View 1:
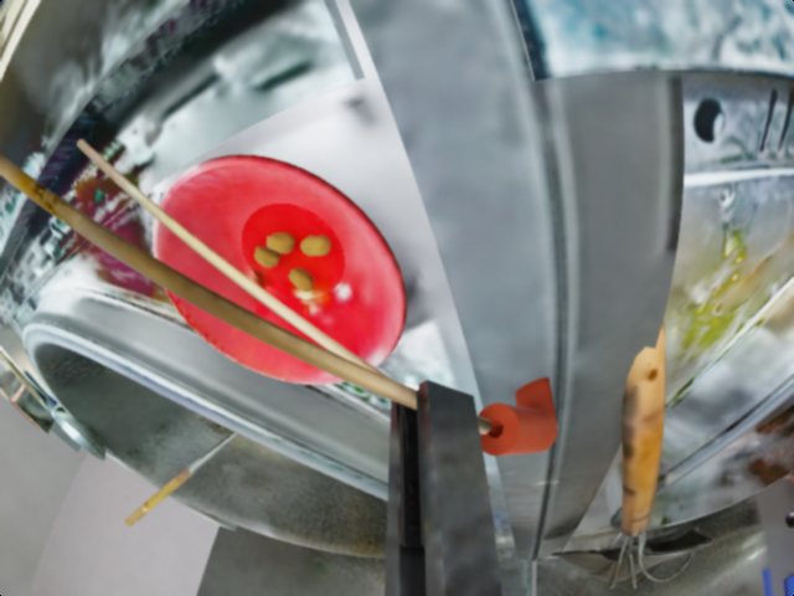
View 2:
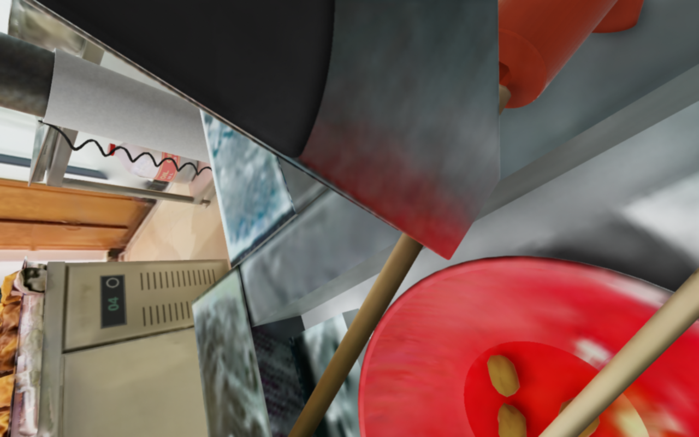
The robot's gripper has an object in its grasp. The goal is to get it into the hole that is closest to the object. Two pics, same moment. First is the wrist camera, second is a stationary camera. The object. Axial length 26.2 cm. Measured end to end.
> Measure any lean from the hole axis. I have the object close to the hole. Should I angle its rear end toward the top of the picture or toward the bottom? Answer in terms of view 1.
Bottom
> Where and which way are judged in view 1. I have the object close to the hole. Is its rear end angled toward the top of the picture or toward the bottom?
Top
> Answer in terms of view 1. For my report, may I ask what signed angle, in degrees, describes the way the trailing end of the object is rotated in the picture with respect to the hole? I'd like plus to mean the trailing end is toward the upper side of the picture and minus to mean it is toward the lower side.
+11°
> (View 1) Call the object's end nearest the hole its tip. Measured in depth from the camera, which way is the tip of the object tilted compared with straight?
Toward the camera
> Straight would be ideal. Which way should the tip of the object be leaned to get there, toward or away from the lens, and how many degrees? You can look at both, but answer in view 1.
Away from the lens, 9°
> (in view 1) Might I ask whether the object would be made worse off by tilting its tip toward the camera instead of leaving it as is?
Yes
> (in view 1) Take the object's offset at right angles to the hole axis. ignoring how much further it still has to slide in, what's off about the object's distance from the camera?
it's too far
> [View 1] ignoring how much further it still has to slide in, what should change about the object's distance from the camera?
make it closer
